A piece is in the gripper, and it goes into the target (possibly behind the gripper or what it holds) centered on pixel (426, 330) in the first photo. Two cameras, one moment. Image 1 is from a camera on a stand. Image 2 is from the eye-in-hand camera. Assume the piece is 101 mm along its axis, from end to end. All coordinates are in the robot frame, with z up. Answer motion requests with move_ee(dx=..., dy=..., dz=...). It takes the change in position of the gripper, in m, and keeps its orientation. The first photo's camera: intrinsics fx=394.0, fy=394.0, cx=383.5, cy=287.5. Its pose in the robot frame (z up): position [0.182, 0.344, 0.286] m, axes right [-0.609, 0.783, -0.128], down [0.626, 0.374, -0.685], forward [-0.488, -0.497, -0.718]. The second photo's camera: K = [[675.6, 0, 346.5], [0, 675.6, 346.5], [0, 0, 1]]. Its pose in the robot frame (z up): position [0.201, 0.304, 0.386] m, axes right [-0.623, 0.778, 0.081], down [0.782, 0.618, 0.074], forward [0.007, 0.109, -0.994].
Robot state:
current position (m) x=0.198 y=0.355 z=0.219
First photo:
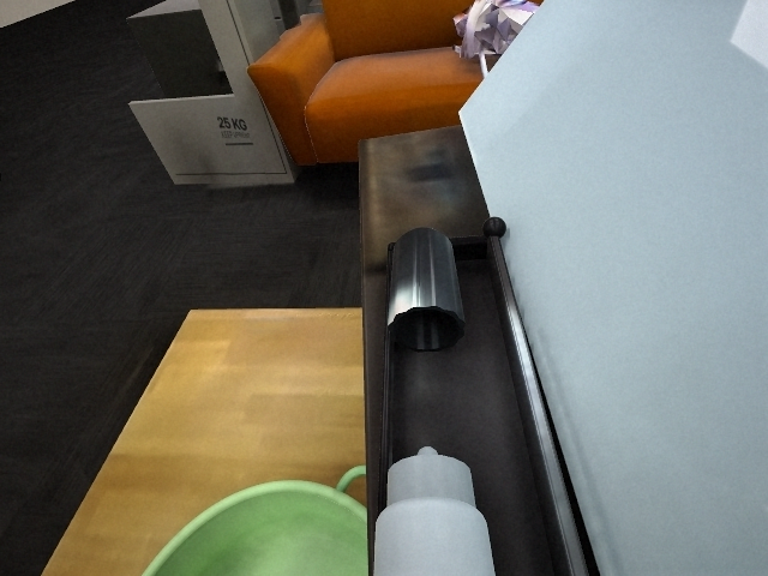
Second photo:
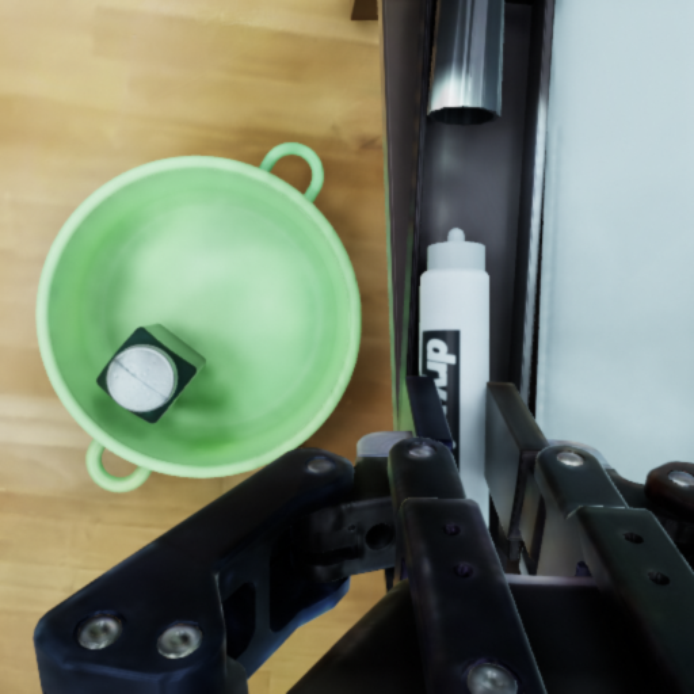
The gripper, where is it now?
x=0.198 y=0.355 z=0.219

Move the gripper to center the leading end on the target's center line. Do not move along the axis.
move_ee(dx=0.000, dy=0.001, dz=-0.003)
